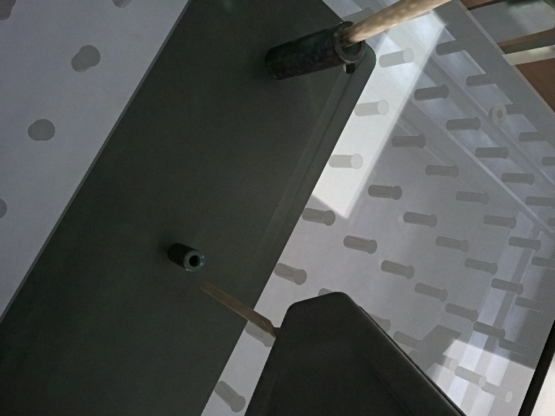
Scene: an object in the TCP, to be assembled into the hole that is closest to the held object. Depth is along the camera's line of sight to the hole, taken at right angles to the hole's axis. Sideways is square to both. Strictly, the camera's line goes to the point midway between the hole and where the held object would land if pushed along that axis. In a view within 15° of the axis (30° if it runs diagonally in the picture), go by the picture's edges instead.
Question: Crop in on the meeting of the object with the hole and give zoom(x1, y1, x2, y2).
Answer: zoom(130, 230, 280, 380)
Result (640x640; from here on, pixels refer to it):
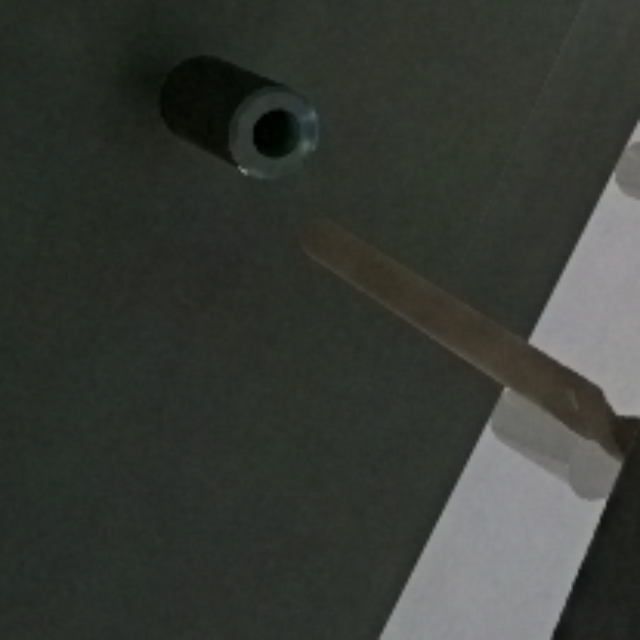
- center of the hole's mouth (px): [276, 133]
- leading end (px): [318, 237]
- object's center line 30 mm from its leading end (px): [575, 403]
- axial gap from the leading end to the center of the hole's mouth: 2.3 cm
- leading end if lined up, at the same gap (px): [426, 203]
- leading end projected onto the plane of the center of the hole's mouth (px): [179, 161]

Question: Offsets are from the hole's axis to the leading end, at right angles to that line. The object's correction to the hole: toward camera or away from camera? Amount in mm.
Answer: Away from camera, 5 mm.

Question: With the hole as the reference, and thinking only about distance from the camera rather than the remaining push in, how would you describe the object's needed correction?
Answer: Further from the camera

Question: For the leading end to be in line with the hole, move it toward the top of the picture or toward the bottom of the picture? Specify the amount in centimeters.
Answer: up, 0.4 cm

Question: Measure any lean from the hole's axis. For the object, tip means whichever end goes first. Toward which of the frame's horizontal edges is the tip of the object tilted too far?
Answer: Toward the top edge

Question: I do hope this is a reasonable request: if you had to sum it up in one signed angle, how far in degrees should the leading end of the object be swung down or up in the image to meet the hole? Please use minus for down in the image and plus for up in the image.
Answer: -2°
